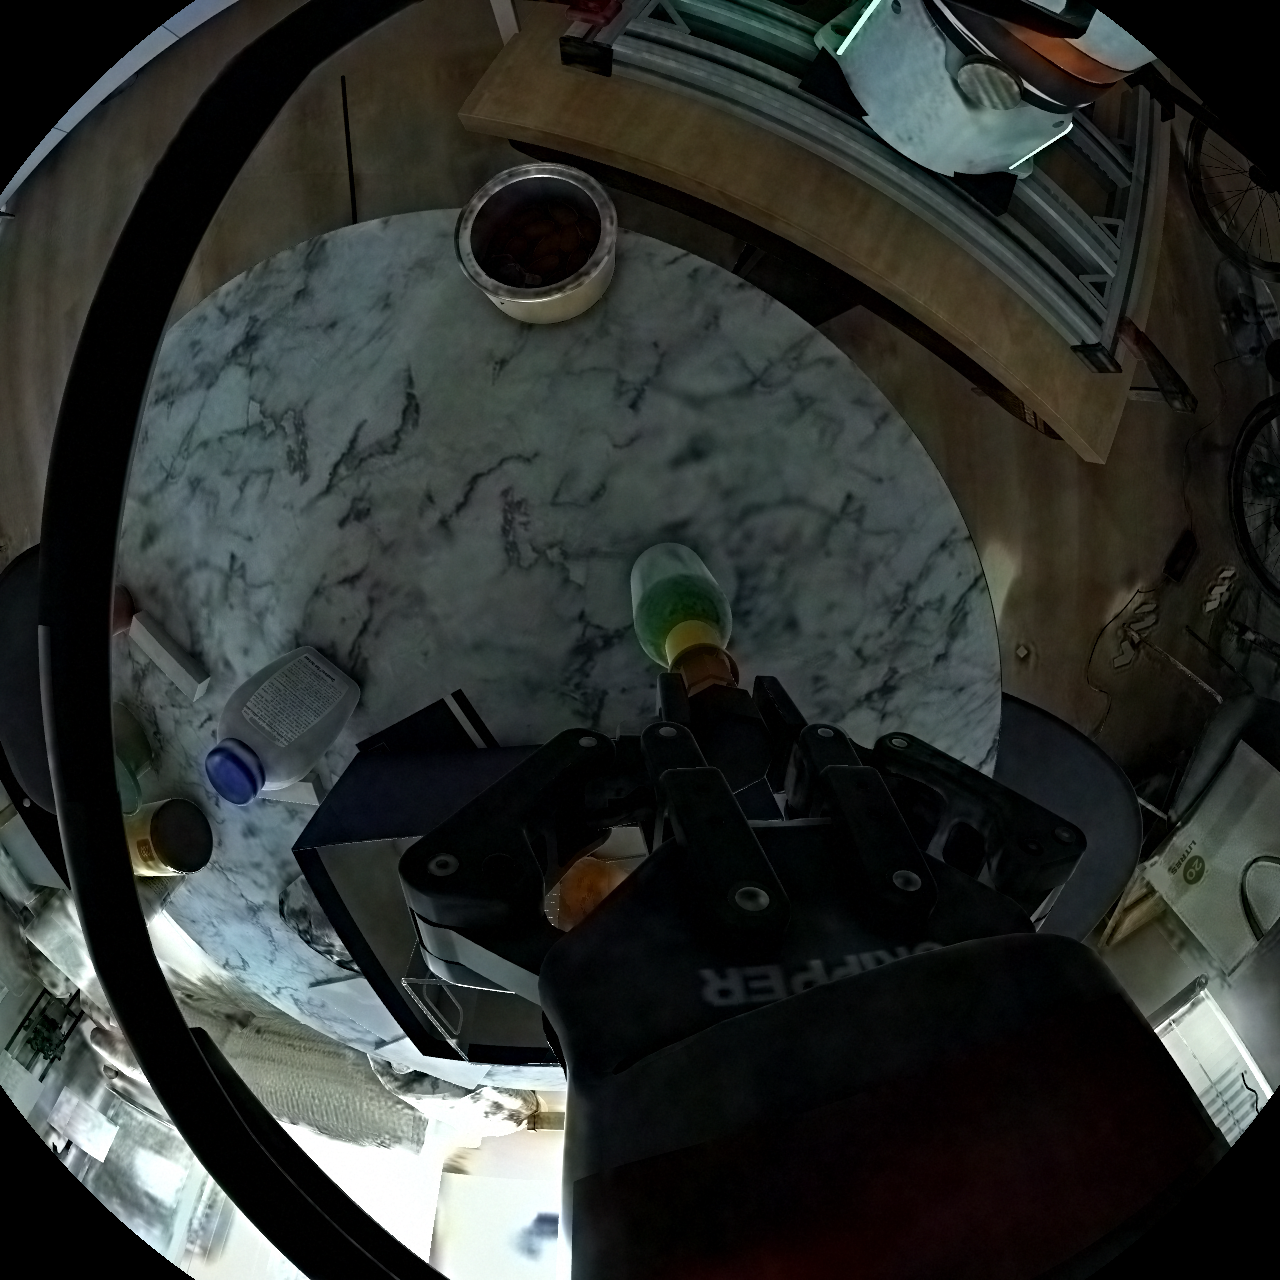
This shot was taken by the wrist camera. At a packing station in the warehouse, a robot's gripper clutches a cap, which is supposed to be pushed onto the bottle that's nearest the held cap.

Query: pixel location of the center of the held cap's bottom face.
(717, 720)
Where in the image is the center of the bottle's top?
(712, 703)
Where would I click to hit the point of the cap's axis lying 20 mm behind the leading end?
(729, 755)
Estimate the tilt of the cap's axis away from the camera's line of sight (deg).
30°
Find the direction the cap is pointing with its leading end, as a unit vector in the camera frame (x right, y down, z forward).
[-0.04, -0.34, 0.94]
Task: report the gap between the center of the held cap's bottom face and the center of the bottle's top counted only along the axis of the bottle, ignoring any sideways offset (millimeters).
19.2 mm
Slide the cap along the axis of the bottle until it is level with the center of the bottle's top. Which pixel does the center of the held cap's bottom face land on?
(708, 693)
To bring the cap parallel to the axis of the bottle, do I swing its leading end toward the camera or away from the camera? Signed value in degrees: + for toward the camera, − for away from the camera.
+1
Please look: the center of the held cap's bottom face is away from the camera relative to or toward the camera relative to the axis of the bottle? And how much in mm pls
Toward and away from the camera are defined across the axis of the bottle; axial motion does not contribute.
toward, 4.2 mm
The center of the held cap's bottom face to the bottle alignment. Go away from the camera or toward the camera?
away
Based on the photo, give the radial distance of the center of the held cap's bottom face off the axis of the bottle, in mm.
4.2 mm
